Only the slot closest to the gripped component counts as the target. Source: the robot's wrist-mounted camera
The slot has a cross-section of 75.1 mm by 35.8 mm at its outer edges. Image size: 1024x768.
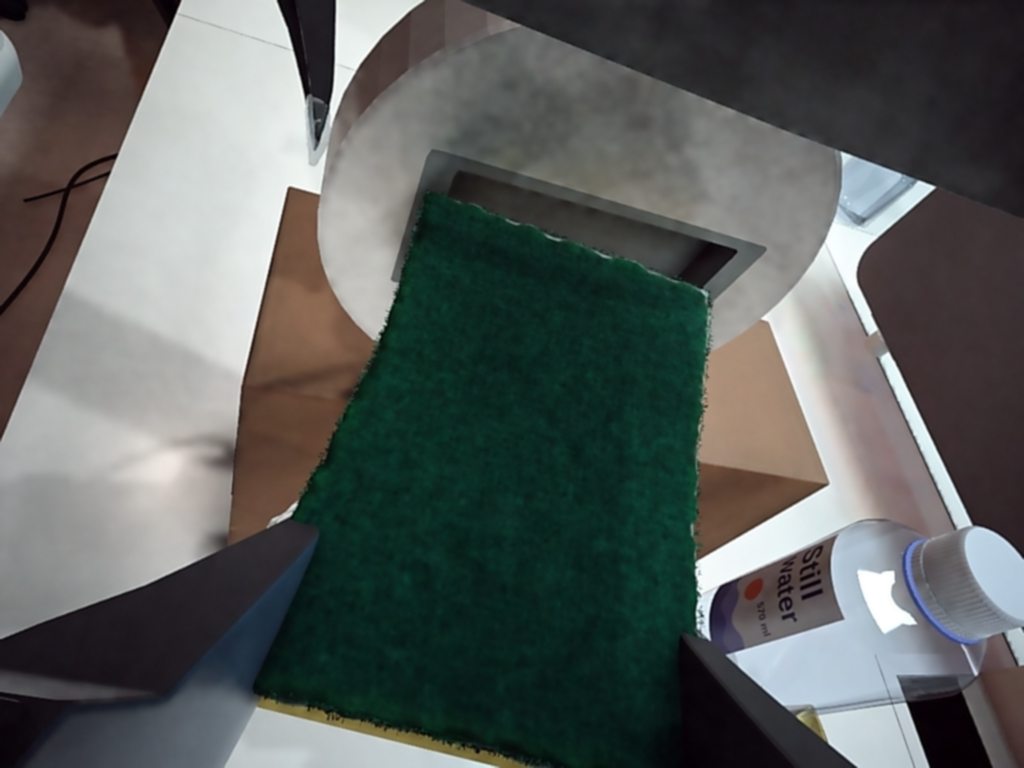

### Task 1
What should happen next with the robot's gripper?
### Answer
Swing the gripped component's rear end 13.8° to the right and 4.7° away from the viewer, pivoting on its leading end. Twist it 6.4° clockwise, as seen from its rear end. Move the gripped component 6 mm to the right and 5 mm away from the viewer. Then guide it straight in.
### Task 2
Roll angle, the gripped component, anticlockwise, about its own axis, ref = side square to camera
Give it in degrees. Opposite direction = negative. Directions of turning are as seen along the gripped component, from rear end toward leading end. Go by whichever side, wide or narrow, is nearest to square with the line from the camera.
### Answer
-10.4
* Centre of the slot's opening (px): [576, 263]
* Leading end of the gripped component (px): [552, 278]
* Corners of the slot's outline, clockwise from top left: [458, 168], [739, 250], [660, 332], [414, 277]
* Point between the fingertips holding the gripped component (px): [488, 581]
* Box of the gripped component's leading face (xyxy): [406, 181, 713, 356]
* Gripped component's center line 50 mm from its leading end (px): [513, 457]
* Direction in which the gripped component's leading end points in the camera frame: [0.19, -0.80, 0.56]
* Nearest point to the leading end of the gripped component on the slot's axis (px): [579, 286]
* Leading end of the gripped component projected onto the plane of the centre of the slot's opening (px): [549, 255]
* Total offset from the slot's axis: 8 mm
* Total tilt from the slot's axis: 14.6°
